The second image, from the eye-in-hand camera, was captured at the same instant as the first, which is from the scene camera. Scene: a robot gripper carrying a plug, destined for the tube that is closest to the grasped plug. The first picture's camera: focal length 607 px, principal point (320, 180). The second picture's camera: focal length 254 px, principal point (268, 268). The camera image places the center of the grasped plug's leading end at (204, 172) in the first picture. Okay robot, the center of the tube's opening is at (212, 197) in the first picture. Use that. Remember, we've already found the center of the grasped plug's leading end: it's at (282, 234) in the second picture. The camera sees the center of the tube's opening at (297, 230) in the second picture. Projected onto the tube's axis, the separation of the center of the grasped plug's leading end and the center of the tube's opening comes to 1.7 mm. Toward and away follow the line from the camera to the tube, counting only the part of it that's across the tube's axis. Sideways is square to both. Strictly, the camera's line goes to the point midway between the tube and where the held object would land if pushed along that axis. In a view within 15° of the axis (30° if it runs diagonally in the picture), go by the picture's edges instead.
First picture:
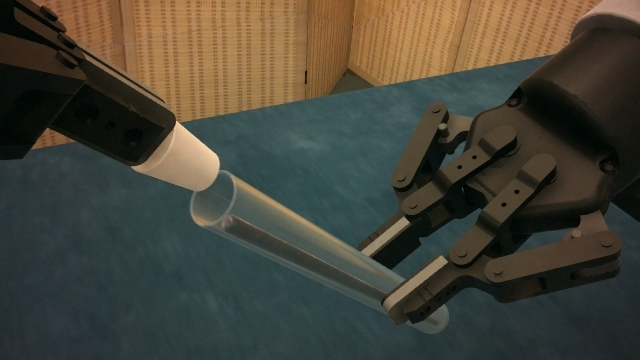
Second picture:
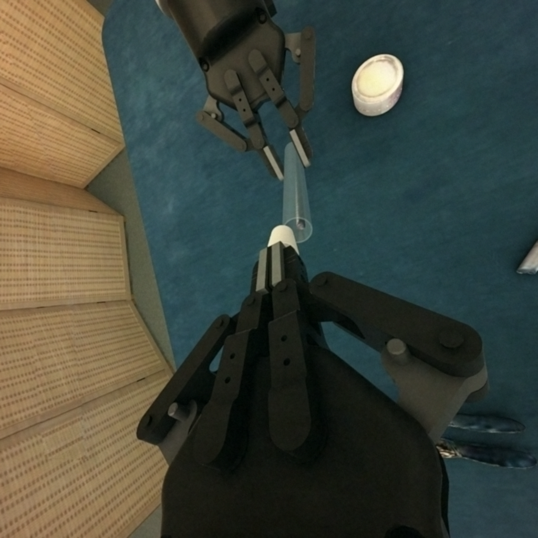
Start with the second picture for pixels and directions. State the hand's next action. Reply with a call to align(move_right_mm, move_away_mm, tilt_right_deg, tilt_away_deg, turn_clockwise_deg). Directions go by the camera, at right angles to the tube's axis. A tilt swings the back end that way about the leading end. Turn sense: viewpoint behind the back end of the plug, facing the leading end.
align(10.5, -1.4, -1, 0, 0)
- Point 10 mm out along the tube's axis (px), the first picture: (192, 186)
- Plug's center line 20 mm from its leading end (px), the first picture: (163, 148)
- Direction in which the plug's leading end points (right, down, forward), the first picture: [0.53, 0.37, 0.76]
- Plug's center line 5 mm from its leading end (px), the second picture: (282, 238)
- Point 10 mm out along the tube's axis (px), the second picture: (297, 238)
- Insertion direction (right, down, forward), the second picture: [0.06, -0.64, 0.77]
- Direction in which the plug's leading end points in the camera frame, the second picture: [0.04, -0.64, 0.76]
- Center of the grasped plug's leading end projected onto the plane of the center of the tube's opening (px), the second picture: (282, 233)
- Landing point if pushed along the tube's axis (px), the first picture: (207, 174)
